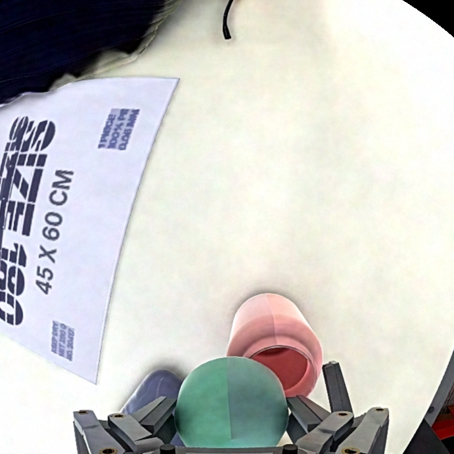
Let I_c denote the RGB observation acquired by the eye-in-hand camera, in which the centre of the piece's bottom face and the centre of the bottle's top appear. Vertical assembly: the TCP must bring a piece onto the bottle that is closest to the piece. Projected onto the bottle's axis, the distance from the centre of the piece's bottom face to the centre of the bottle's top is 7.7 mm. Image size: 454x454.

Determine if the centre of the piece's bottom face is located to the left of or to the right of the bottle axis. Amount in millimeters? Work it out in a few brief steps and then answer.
Leading end at [231, 400], bottle at [277, 379]
Gap along the axis ≈ 7.7 mm
Pushed straight on, it lands at [232, 394]
Its miss has a component of 45.8 px left
Scale that way ≈ 1.4 px/mm
Offset = 45.8 / 1.4 = 32.7 mm
=> left, 32.7 mm
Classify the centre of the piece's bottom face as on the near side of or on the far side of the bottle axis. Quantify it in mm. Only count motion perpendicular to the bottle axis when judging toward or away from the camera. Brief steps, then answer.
Leading end at [231, 400], bottle at [277, 379]
Gap along the axis ≈ 7.7 mm
Pushed straight on, it lands at [232, 394]
Its miss has a component of 14.6 px to the far side
Scale that way ≈ 1.19 px/mm
Offset = 14.6 / 1.19 = 12.3 mm
=> far side, 12.3 mm
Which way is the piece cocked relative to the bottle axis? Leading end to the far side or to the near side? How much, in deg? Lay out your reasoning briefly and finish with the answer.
If it were straight, the piece would be seen about 34° from end-on
It's seen about 34° from end-on
Its rear end leans 34 - 34 = 0°
=> 0°
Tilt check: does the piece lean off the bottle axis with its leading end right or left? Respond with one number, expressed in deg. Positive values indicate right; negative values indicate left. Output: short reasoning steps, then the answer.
Leading end at [231, 400]
30 mm back along its center line: [231, 427]
If it were straight, that would be at [227, 428]
The difference has a component of 3.8 px right
At about 1.64 px/mm, that's 3.8 / 1.64 = 2.3 mm
Its rear end leans asin(2.3 / 30) = 4° that way, so its leading end points left
=> -4
